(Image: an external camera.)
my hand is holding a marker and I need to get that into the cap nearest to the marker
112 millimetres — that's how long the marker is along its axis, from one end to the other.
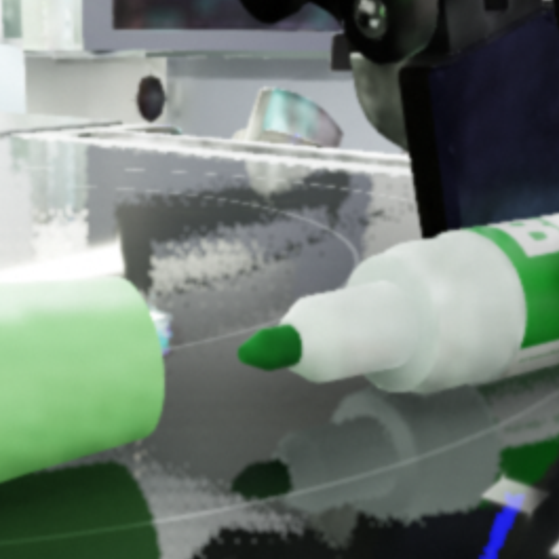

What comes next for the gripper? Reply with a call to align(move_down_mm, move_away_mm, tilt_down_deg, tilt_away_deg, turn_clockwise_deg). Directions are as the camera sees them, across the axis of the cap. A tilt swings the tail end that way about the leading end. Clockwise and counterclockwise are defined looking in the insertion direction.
align(-1.6, -0.9, 1, 0, 0)
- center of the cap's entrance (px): (125, 358)
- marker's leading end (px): (240, 355)
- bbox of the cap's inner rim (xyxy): [94, 284, 160, 430]
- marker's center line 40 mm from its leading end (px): (519, 296)
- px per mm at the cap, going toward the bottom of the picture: 10.8
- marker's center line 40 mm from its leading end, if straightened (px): (519, 303)
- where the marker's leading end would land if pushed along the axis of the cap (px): (124, 376)
